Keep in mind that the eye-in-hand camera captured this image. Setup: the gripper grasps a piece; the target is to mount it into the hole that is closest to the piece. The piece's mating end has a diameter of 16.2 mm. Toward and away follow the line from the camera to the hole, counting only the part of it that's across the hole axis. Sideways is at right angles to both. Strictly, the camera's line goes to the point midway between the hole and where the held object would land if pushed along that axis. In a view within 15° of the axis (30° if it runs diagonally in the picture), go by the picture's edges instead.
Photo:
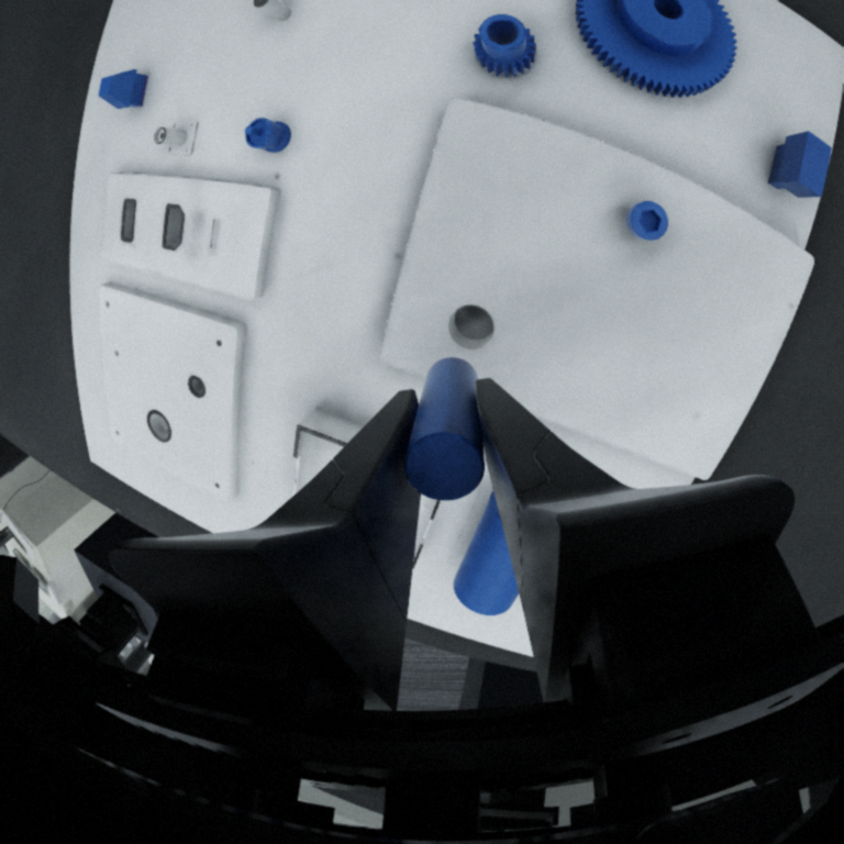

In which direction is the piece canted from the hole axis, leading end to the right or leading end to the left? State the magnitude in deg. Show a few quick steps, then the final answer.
Leading end at (452, 382)
50 mm back along its center line: (447, 468)
If it were straight, that would be at (410, 467)
The difference has a component of 33.0 px to the right
At about 4.98 px/mm, that's 33.0 / 4.98 = 6.6 mm
Its rear end leans asin(6.6 / 50) = 8° that way, so its leading end points to the left
Answer: Left, 8 deg
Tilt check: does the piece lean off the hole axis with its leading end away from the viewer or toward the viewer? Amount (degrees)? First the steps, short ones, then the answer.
Leading end at (452, 382)
50 mm back along its center line: (447, 468)
If it were straight, that would be at (410, 467)
The difference has a component of 15.2 px toward the viewer
At about 4.13 px/mm, that's 15.2 / 4.13 = 3.7 mm
Its rear end leans asin(3.7 / 50) = 4° that way, so its leading end points away from the viewer
Answer: Away, 4 deg
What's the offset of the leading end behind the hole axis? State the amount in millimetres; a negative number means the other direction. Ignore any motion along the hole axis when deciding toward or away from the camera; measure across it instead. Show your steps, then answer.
Leading end at (452, 382), hole at (471, 327)
Gap along the axis ≈ 33.2 mm
Pushed straight in, it lands at (466, 351)
Its miss has a component of 23.5 px away from the viewer
Scale that way ≈ 2.56 px/mm
Offset = 23.5 / 2.56 = 9.2 mm
Answer: 9.2
